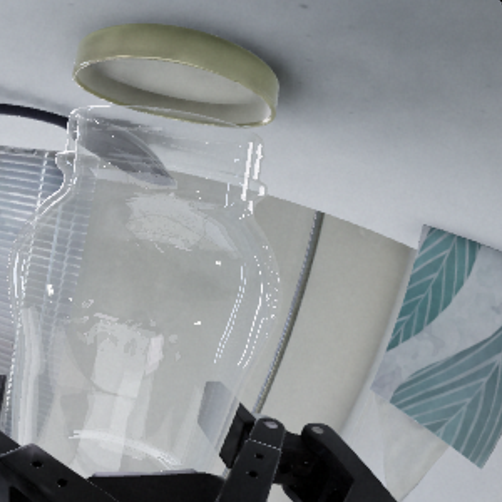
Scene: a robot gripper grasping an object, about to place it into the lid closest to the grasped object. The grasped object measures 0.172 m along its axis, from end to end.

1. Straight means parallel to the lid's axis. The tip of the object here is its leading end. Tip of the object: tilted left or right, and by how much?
Left by 4°
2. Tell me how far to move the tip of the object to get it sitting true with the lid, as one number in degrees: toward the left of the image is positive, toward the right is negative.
-4°
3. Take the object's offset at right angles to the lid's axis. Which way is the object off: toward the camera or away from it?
Toward the camera, 8 mm.
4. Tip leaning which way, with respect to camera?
Toward the camera.
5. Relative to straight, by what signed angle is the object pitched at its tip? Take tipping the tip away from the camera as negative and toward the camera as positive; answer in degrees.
+4°
